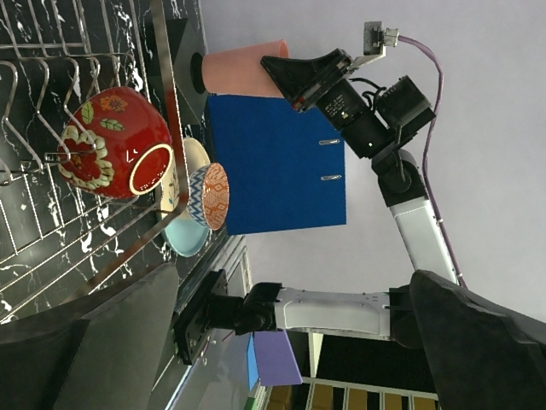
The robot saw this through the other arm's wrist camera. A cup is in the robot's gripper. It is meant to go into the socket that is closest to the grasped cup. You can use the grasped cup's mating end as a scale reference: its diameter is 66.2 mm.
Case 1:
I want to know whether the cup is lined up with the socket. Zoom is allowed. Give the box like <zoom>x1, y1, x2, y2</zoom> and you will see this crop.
<zoom>180, 20, 300, 140</zoom>
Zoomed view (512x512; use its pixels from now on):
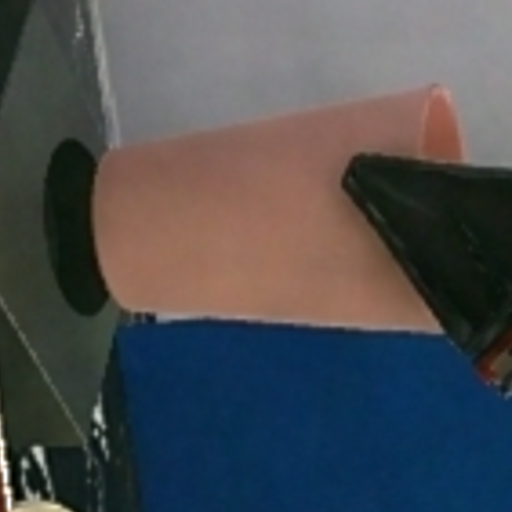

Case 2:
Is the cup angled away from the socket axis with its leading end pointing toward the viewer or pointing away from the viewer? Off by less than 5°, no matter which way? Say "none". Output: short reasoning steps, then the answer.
If it were straight, the cup would be seen about 67° from end-on
It's seen about 68° from end-on
Its tail end leans 68 - 67 = 1° away from the viewer, so its leading end points toward the viewer
=> none

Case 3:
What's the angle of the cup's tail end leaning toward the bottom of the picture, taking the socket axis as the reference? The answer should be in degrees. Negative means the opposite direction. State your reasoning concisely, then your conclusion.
Leading end at [122, 230]
50 mm back along its center line: [244, 223]
If it were straight, that would be at [244, 223]
The difference has a component of 0.8 px toward the bottom of the picture
At about 2.76 px/mm, that's 0.8 / 2.76 = 0.3 mm
Its tail end leans asin(0.3 / 50) = 0° that way
=> 0
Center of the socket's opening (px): [80, 229]
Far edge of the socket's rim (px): [114, 227]
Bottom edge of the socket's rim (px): [90, 317]
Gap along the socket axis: 20.2 mm
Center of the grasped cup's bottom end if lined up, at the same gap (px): [128, 226]
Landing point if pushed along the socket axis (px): [74, 233]
